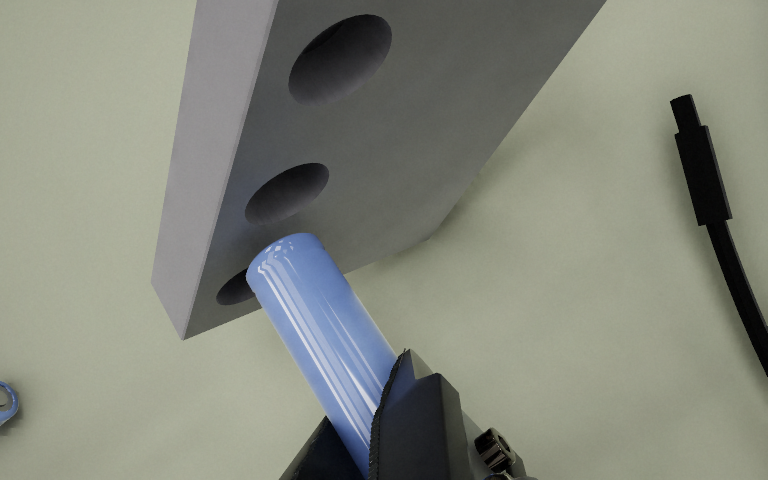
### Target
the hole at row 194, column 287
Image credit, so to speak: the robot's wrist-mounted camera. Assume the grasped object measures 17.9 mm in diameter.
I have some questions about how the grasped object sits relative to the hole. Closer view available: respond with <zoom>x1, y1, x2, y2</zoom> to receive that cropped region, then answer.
<zoom>90, 50, 520, 480</zoom>
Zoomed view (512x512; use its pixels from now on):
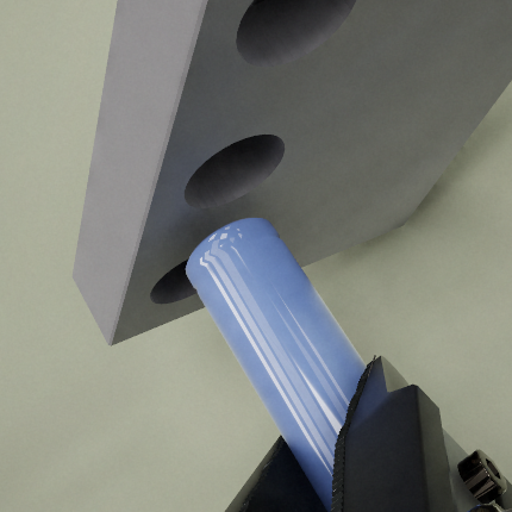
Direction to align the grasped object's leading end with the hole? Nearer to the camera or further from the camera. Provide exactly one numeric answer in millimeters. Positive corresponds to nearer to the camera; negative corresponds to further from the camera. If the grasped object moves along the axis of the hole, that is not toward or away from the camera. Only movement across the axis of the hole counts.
12.5
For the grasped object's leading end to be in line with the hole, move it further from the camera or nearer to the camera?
Nearer
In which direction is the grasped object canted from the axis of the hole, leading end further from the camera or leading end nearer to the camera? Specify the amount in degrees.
Further, 4°
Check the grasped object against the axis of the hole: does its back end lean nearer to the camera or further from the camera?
Nearer
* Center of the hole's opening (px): (235, 172)
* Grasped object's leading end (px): (227, 246)
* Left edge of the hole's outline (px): (186, 202)
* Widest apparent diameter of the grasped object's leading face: 99 px
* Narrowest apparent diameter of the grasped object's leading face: 42 px
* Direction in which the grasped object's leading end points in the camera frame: [-0.54, -0.76, 0.37]
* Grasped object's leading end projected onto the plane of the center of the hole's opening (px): (212, 221)
